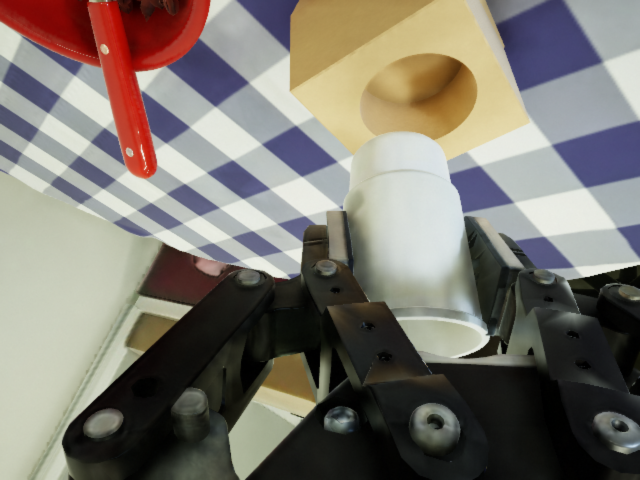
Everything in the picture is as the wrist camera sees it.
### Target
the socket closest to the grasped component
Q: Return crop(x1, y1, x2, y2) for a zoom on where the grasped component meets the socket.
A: crop(200, 0, 590, 390)
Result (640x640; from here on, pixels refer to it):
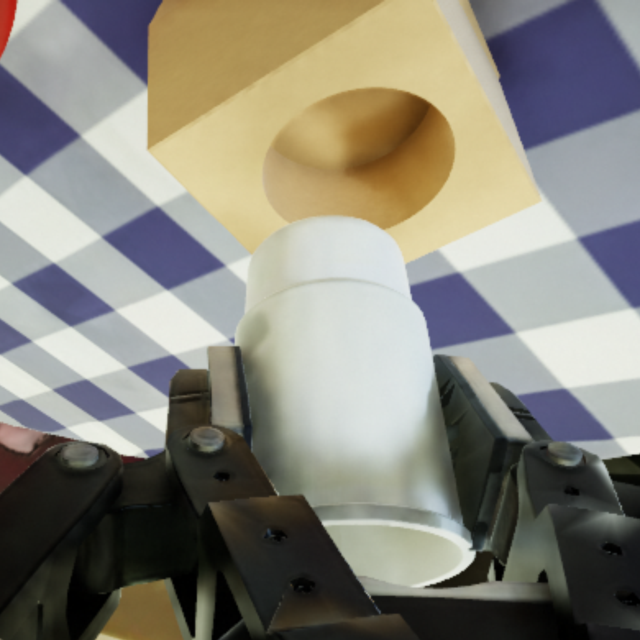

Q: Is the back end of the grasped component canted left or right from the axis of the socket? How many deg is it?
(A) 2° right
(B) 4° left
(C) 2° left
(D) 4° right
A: B

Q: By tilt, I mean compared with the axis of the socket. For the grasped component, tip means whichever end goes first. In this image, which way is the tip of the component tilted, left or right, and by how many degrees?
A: Right, 4 degrees

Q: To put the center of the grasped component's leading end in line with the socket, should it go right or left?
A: Right

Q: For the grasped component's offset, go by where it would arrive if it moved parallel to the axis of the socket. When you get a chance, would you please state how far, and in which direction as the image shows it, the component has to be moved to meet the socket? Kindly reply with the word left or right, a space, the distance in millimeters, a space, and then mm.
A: right 10.5 mm

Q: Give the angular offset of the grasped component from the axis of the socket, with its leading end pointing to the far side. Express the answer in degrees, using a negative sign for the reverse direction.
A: -4

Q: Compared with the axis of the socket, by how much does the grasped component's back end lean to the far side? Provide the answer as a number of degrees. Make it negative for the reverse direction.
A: 4
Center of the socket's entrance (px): [357, 169]
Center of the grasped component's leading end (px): [323, 255]
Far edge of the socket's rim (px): [366, 234]
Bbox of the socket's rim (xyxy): [262, 87, 455, 237]
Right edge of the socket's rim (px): [455, 148]
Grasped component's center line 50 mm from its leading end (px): [337, 465]
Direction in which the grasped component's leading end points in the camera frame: [0.02, -0.88, 0.48]
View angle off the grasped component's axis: 52°
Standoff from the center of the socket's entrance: 2.50 cm
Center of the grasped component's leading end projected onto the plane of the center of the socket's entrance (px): [312, 176]
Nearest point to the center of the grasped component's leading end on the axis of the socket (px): [372, 248]
